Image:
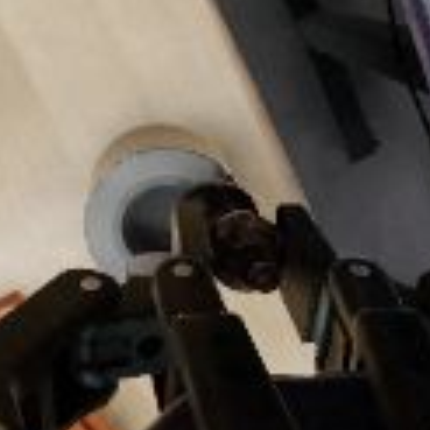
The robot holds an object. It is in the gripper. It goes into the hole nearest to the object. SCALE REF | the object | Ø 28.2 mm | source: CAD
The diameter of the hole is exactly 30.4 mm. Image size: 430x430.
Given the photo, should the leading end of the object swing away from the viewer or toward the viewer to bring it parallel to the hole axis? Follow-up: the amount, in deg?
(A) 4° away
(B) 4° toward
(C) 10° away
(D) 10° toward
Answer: D

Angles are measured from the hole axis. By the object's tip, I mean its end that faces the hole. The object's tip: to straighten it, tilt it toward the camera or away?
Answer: Toward, by 10°.

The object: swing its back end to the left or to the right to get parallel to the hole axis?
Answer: Left

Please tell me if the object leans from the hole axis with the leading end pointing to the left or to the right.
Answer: Left

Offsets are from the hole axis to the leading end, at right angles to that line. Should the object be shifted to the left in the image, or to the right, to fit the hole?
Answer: It should be shifted to the left.

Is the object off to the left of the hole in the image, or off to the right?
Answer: It's off to the right.
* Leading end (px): (212, 221)
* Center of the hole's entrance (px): (166, 227)
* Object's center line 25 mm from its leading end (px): (228, 238)
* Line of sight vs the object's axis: 15°

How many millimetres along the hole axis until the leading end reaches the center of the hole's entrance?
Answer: Can't tell exactly at this size: about 0 to 16 mm. A closer look would help.
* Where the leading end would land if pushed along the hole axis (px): (210, 214)
